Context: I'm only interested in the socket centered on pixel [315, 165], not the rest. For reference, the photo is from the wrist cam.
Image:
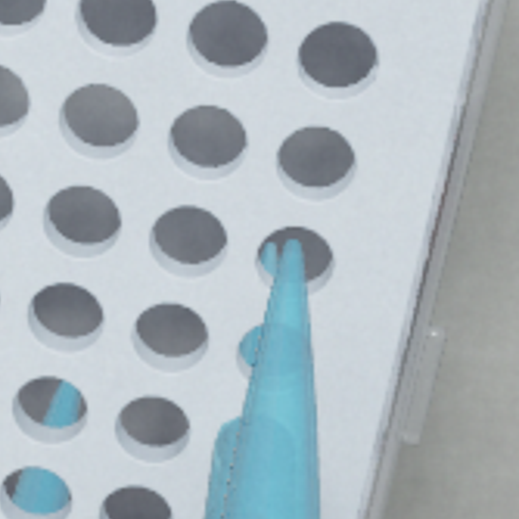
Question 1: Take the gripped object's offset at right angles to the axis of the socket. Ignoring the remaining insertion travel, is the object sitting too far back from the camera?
No.
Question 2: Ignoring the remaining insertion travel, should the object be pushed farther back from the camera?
Yes.
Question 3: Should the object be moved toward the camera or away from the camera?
away from the camera
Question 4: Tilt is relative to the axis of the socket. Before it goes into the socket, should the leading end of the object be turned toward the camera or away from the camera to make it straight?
away
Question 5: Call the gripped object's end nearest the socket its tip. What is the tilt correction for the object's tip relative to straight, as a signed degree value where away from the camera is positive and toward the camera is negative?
+6°
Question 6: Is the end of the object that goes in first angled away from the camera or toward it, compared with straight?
toward
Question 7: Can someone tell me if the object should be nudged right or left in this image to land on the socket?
It should be nudged right.
